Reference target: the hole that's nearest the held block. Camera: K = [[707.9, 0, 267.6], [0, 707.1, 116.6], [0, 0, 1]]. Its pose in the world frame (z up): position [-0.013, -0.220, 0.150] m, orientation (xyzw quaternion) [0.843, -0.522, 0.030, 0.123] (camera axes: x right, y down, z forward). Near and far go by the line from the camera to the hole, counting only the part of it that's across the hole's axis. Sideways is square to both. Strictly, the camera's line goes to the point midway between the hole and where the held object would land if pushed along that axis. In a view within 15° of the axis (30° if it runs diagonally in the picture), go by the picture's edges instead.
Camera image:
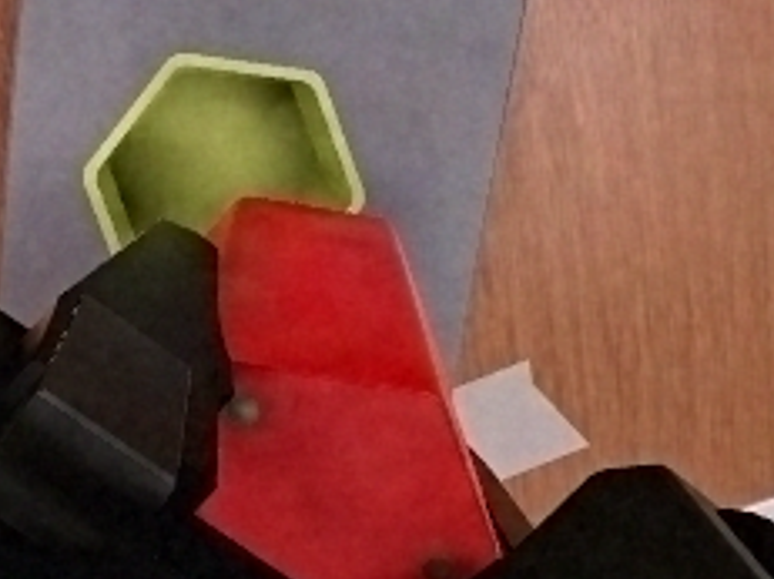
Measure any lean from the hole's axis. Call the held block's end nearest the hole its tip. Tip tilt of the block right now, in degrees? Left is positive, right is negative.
-14°

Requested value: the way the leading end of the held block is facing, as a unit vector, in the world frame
[0.20, -0.14, -0.97]

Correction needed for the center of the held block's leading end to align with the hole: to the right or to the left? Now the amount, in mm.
1 mm left

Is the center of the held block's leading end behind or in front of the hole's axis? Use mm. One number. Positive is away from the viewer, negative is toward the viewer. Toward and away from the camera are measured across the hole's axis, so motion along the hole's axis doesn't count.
18

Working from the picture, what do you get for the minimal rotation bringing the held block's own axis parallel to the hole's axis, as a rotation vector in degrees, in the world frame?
[8, 11, 0]

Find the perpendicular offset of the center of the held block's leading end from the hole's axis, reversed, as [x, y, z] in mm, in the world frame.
[11.1, 14.3, 0.0]

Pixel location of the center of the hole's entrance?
(225, 189)

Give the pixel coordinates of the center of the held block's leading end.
(288, 320)

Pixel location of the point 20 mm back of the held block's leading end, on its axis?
(286, 408)

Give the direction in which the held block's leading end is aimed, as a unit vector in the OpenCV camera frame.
[0.04, -0.28, 0.96]

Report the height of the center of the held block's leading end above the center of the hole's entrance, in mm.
17

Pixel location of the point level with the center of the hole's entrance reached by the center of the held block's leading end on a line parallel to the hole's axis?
(269, 277)

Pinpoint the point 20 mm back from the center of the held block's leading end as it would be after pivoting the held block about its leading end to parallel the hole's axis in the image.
(321, 392)
